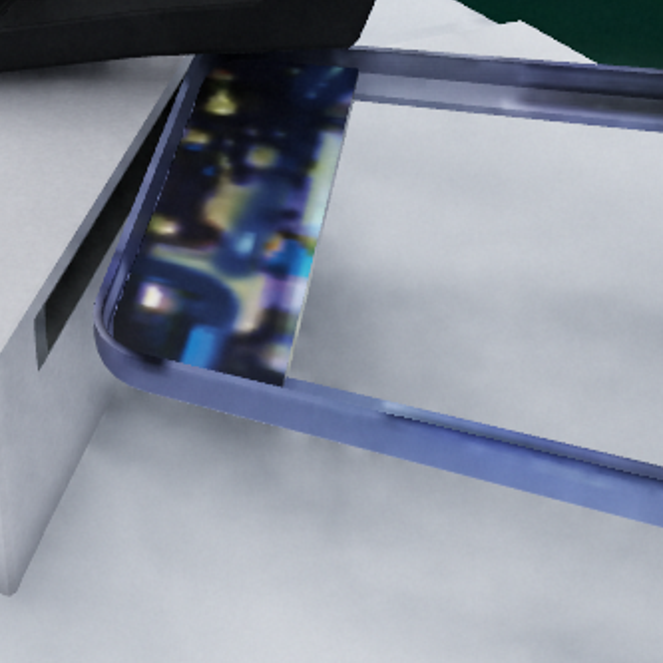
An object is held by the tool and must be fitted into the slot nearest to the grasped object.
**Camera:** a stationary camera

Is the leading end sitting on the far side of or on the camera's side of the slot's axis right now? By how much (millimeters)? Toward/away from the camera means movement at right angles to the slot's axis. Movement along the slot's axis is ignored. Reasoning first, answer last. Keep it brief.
Leading end at [147, 183], slot at [128, 190]
Gap along the axis ≈ 3.0 mm
Pushed straight in, it lands at [129, 180]
Its miss has a component of 1.1 px towards the camera
Scale that way ≈ 1.63 px/mm
Offset = 1.1 / 1.63 = 0.7 mm
So: camera's side, 0.7 mm
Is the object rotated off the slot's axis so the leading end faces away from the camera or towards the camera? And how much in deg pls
towards, 1 degree
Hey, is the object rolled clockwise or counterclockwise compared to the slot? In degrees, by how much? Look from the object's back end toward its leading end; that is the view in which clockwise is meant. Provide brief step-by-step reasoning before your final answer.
Across its leading end, its midline runs from [146, 168] to [149, 198]
Matched to the slot, that would run from [147, 165] to [148, 201]
So it's rolled about 11° counterclockwise
So: counterclockwise, 11 degrees
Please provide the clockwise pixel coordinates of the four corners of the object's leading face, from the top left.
[195, 45], [197, 75], [88, 354], [83, 322]
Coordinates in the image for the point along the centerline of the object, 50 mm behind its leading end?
[524, 244]
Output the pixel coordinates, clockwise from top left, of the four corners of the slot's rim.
[190, 65], [190, 105], [47, 354], [44, 305]
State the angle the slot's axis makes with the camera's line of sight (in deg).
75 degrees
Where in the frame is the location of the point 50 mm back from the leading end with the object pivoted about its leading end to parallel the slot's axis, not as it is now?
[524, 245]
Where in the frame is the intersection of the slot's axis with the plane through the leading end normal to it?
[147, 193]
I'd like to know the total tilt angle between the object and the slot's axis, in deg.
1 degree
